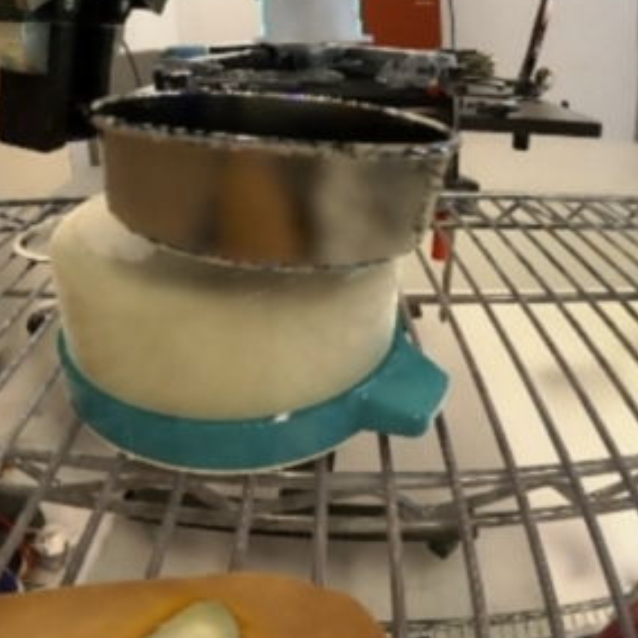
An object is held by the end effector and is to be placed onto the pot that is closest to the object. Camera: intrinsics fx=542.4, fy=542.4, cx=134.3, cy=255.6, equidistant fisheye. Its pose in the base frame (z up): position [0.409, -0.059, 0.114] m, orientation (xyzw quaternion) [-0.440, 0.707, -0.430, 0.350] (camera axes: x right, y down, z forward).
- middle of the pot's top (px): x=223, y=204
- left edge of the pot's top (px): x=65, y=213
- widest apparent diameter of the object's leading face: 315 px
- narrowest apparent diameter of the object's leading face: 100 px
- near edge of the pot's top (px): x=218, y=276
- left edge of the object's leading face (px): x=112, y=201
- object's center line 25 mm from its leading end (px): x=273, y=120
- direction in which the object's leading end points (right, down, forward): [0.00, 0.92, 0.39]
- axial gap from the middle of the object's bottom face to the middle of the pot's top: 7.4 mm
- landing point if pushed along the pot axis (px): x=268, y=235
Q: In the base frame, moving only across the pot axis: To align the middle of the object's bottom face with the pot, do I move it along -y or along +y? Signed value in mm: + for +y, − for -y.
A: -4.3
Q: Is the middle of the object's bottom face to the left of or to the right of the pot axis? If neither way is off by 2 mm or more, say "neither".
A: right
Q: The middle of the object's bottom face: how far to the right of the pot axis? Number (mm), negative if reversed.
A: +13.1
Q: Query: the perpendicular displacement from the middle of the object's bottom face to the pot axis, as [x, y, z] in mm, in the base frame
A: [32.0, -4.3, 0.0]
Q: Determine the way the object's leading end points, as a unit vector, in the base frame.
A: [0.04, 0.11, -0.99]
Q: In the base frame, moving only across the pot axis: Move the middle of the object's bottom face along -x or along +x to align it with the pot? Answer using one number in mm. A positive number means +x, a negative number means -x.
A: +32.0
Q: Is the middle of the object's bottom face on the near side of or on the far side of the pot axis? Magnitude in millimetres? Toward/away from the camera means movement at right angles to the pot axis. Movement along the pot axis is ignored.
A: Unclear from this view: probably between 34.0 mm to the near side and 23.0 mm to the near side. I'd look again from closer, or from another side.
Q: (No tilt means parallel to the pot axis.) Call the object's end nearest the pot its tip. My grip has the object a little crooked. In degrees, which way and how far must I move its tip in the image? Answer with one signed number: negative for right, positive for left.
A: -7°
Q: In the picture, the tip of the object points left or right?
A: left
